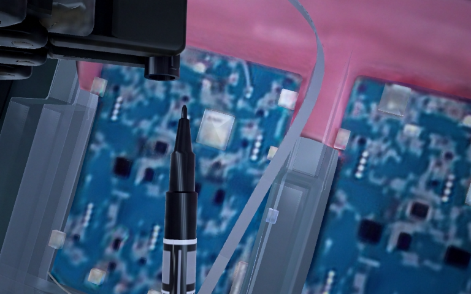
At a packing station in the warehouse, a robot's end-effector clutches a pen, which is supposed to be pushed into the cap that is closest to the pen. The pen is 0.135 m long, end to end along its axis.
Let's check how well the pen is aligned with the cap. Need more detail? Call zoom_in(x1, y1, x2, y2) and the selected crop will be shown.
zoom_in(90, 30, 260, 200)
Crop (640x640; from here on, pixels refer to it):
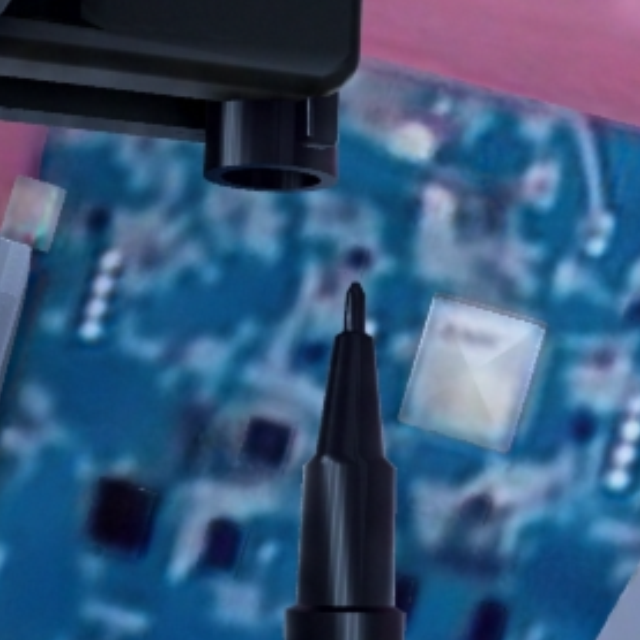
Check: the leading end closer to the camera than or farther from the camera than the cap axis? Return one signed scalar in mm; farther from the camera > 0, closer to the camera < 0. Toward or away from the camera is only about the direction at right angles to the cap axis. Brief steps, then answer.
Leading end at [356, 282], cap at [270, 177]
Gap along the axis ≈ 8.8 mm
Pushed straight in, it lands at [360, 174]
Its miss has a component of 8.5 px closer to the camera
Scale that way ≈ 2.59 px/mm
Offset = 8.5 / 2.59 = 3.3 mm
Answer: -3.3
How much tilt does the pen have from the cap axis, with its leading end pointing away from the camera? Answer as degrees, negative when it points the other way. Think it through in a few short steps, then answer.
If it were straight, the pen would be seen about 81° from end-on
It's seen about 81° from end-on
Its tail end leans 81 - 81 = 0°
Answer: 0
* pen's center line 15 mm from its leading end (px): [349, 467]
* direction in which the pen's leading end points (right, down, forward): [0.03, -1.00, 0.07]
